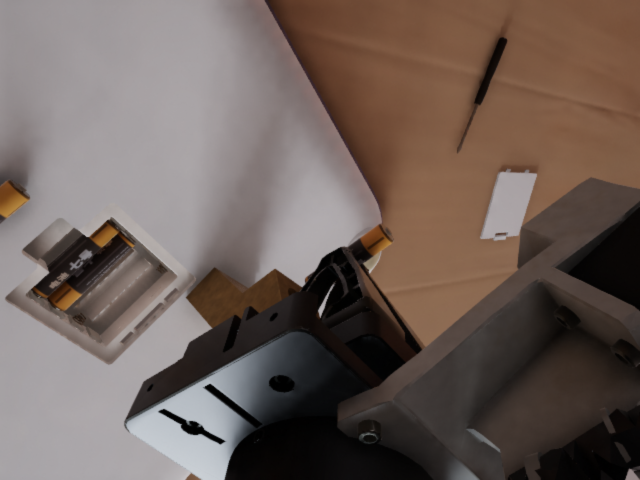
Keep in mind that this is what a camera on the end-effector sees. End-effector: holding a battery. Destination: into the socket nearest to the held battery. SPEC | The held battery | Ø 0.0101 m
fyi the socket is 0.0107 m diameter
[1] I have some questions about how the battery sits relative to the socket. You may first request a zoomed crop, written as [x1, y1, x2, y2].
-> [260, 220, 390, 350]
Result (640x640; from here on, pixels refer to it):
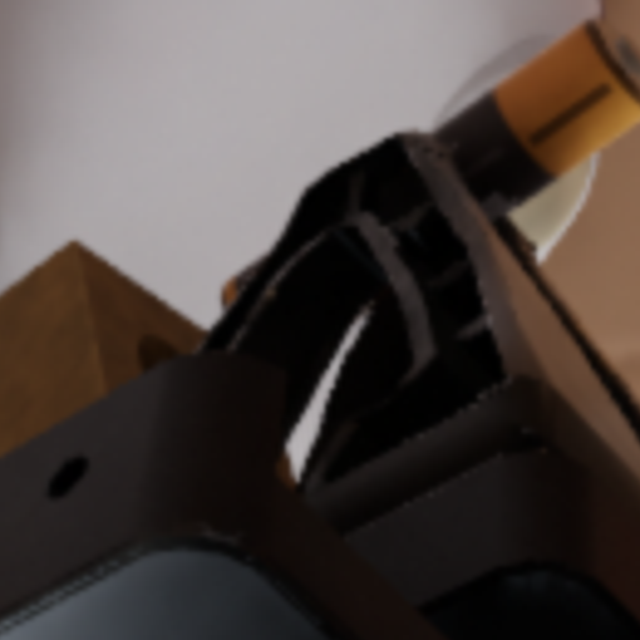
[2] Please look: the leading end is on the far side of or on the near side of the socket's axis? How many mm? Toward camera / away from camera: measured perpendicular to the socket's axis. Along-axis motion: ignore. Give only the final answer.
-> 3 mm to the far side
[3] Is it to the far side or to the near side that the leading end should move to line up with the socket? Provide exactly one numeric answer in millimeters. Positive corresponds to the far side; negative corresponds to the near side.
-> -3
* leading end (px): (252, 329)
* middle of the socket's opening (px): (176, 382)
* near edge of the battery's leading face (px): (235, 341)
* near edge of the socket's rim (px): (157, 396)
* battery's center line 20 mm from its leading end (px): (418, 210)
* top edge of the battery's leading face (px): (220, 285)
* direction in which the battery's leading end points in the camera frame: [-0.76, 0.57, 0.30]
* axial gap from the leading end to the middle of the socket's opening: 8 mm
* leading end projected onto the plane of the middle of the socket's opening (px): (187, 376)
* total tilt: 0 degrees
